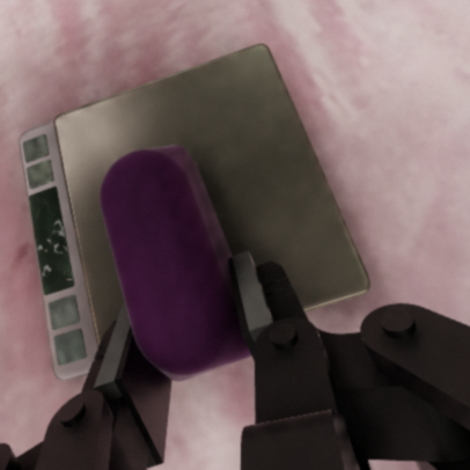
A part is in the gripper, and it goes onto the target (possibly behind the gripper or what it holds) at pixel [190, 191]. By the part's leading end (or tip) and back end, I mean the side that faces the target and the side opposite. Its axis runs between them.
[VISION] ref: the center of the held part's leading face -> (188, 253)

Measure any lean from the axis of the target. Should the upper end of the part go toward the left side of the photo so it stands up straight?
No

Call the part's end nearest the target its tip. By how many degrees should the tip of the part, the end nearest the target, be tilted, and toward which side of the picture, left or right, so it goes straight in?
4° to the left

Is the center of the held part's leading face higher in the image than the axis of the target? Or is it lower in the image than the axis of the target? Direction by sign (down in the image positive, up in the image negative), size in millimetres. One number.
21.9

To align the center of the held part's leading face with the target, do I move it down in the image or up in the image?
Up

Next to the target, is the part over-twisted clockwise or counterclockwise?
counterclockwise

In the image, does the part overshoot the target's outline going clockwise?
No.
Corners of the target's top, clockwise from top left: (50, 115), (266, 38), (379, 294), (99, 375)
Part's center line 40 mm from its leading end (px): (153, 250)
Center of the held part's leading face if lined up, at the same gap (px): (188, 189)
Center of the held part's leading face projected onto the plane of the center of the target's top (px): (190, 253)
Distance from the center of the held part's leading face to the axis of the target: 21.9 mm
